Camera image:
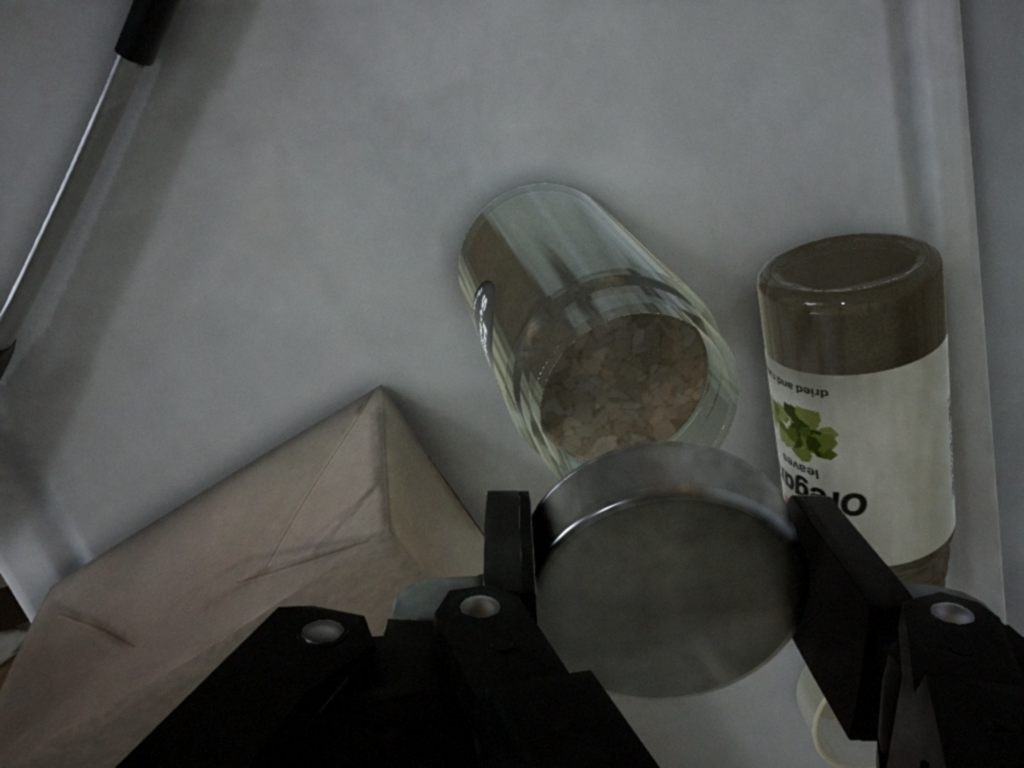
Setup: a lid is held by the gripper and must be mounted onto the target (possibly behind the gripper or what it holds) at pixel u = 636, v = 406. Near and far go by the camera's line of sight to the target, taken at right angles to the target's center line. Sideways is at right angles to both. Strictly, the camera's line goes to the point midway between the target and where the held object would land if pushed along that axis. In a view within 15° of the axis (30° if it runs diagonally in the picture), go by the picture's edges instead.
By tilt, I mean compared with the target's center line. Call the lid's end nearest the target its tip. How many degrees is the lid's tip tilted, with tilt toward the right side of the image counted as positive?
11°
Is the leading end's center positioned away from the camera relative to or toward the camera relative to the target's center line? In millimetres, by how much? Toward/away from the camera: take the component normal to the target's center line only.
Away, 12.8 mm
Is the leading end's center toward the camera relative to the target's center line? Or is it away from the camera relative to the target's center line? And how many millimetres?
Away, 12.8 mm
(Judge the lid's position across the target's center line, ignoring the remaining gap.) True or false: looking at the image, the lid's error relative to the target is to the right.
False
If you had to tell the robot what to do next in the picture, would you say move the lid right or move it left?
I'd say move it right.
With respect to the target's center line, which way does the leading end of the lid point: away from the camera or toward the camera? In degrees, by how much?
Toward, 3 degrees
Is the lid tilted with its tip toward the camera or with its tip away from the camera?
It's tilted 3° with its tip toward the camera.
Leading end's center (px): (656, 550)
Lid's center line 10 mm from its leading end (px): (665, 592)
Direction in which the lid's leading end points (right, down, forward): [-0.02, -0.52, 0.85]
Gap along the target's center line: 22.1 mm
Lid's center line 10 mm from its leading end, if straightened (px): (675, 584)
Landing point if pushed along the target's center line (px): (621, 486)
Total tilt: 12 degrees
